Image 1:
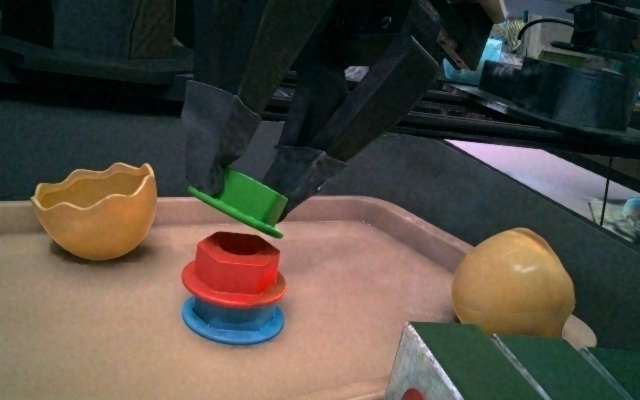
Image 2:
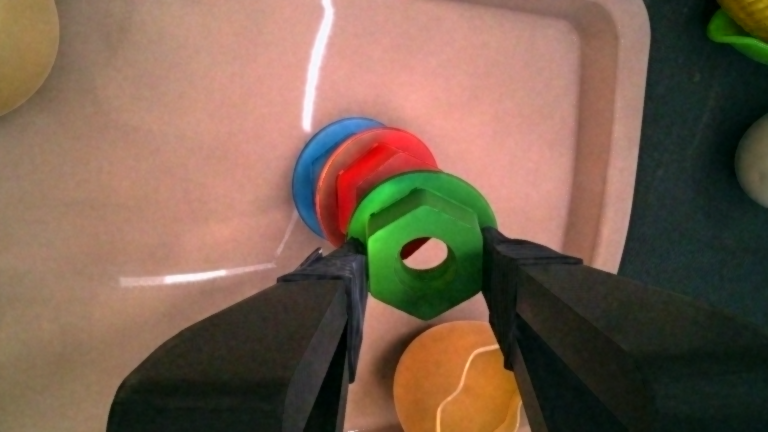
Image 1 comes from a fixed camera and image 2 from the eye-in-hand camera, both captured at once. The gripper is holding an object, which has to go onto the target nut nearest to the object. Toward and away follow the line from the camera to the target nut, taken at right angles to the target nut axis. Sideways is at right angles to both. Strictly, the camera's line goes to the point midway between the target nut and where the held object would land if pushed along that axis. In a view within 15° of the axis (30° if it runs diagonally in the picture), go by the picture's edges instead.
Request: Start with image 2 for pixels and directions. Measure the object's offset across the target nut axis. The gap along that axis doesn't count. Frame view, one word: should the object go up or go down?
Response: up
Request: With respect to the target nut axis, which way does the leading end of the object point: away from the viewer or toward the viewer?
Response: Away
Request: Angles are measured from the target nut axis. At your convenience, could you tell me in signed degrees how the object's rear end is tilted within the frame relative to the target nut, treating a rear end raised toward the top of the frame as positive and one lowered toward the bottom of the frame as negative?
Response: -18°
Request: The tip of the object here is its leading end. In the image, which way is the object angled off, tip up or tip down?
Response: Tip up
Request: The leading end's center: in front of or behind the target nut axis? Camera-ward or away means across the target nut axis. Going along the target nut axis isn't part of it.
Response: Behind
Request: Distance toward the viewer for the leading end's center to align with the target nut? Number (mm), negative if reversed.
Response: +3.3
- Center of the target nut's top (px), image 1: [239, 246]
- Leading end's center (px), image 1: [234, 215]
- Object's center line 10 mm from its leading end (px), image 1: [248, 188]
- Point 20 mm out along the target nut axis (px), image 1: [248, 188]
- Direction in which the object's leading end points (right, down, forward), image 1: [-0.46, 0.88, -0.04]
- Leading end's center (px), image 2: [421, 240]
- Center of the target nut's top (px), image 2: [403, 208]
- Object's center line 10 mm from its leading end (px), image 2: [424, 259]
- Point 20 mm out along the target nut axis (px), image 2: [448, 233]
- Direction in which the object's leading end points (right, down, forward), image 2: [-0.01, -0.37, 0.93]
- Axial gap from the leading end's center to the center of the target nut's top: 8.4 mm
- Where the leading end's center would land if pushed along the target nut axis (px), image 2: [404, 229]
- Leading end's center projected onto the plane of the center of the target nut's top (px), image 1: [230, 239]
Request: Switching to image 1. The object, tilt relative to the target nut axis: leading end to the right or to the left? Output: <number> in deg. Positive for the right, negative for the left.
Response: -19
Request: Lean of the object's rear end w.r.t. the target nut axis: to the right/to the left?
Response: Right
